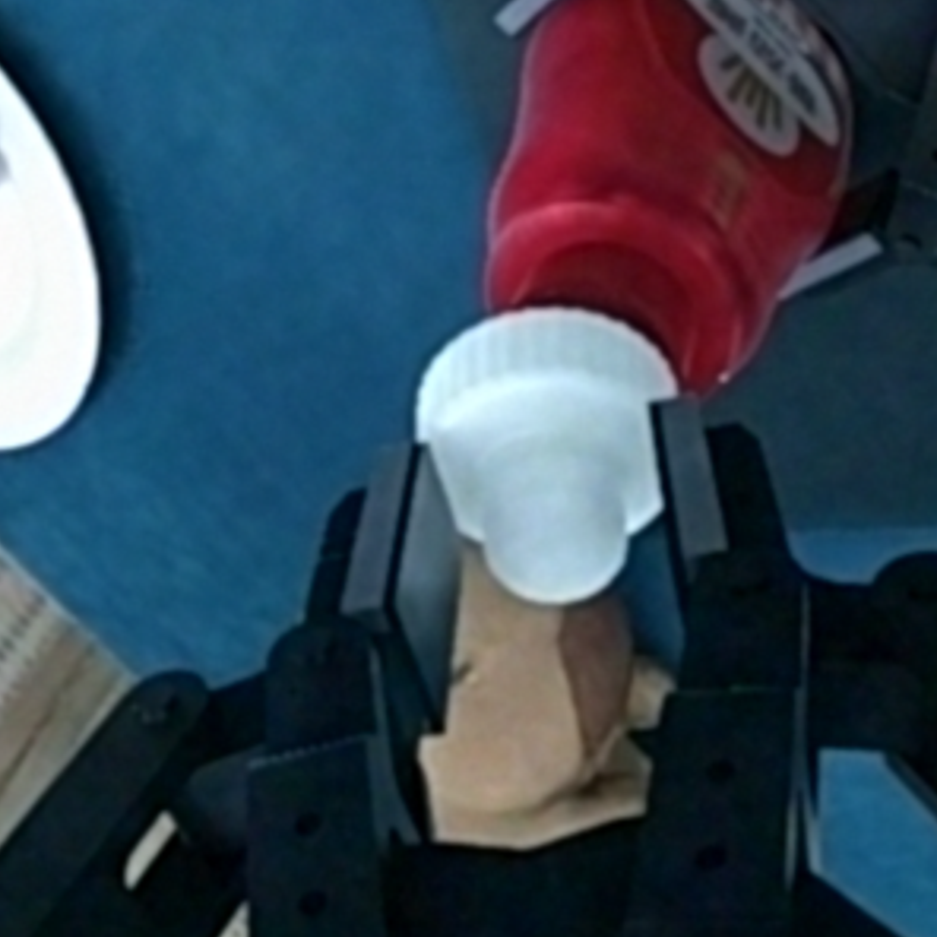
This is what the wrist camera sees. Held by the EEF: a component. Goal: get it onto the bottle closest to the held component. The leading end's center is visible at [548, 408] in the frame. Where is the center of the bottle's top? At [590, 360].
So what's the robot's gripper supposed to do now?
Tilt the component's back end 18 degrees to the left, pivoting on its leading end. Move the component 0.003 m to the right. Then guide it straight on.
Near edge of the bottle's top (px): [622, 287]
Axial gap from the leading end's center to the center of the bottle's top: 0.013 m
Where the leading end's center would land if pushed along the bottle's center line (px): [569, 359]
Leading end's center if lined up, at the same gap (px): [570, 410]
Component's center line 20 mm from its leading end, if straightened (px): [510, 495]
